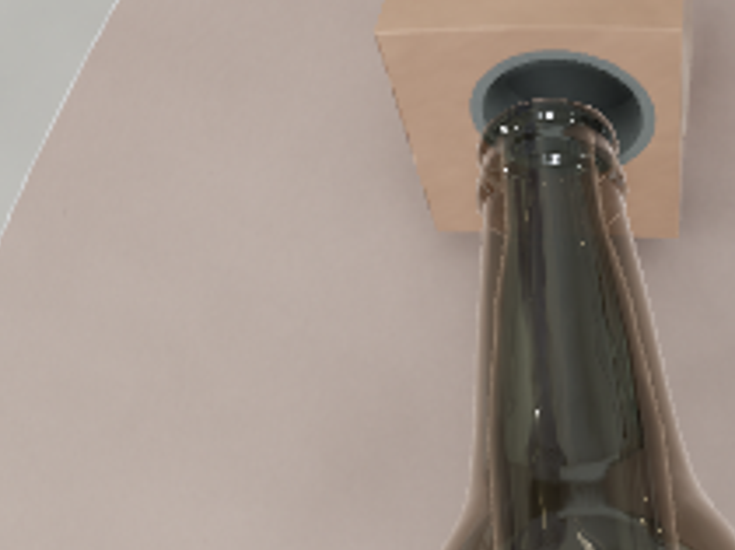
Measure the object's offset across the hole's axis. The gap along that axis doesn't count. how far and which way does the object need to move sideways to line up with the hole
2.4 mm right
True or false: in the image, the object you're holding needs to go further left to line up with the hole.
False
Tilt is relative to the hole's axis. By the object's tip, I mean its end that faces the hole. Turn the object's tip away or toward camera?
away
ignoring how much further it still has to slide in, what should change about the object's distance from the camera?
make it closer
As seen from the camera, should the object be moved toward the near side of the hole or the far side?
near
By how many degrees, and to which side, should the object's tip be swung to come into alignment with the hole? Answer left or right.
11 degrees, right
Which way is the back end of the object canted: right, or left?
It's canted right.
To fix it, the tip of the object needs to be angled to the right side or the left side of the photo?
It needs to be angled to the right side.
